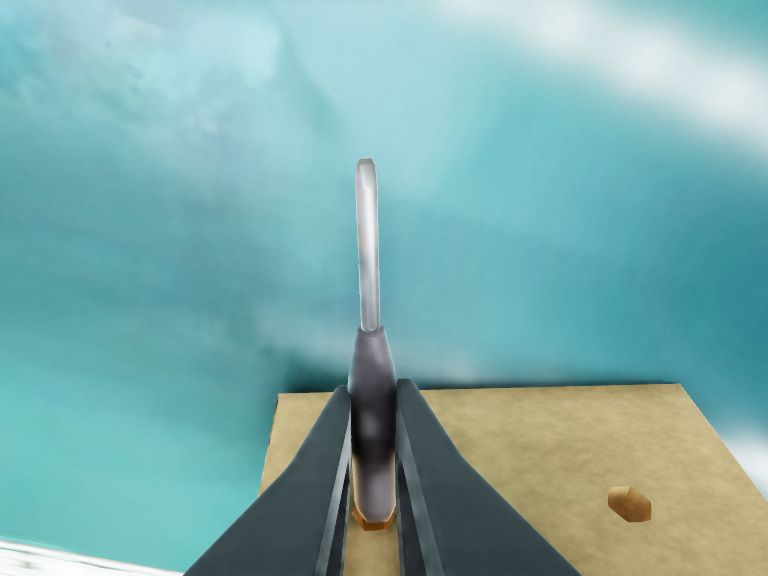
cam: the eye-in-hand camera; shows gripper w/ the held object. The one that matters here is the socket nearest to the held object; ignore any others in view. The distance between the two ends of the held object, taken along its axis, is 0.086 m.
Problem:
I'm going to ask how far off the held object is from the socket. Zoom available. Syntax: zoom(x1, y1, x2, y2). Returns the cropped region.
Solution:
zoom(260, 350, 450, 540)
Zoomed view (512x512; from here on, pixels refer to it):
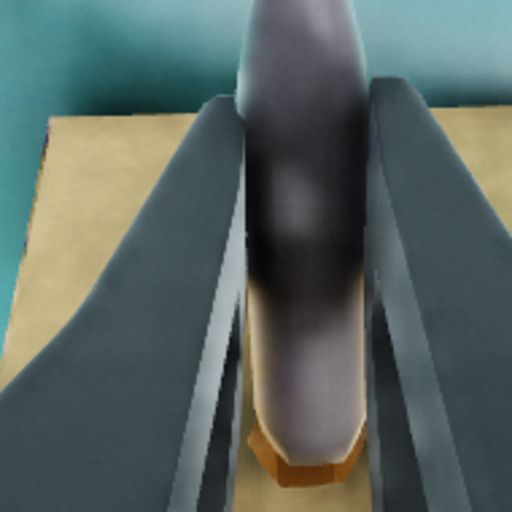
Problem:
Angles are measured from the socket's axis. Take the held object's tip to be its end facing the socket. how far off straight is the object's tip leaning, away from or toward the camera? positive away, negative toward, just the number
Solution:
-3.7°
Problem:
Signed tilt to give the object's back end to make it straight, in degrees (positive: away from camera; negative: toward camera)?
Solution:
-3.7°
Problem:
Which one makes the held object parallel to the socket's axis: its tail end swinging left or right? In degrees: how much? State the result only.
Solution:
Right, 0.4 deg
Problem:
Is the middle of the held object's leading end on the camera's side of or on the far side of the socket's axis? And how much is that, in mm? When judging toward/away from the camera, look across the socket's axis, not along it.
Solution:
Camera's side, 0.1 mm
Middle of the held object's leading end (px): (313, 432)
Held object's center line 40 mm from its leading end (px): (303, 81)
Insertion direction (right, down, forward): [0.00, 0.85, 0.53]
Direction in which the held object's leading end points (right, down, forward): [0.01, 0.88, 0.48]
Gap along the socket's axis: 0.6 mm
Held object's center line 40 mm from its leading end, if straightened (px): (308, 104)
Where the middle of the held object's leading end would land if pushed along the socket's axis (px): (313, 436)
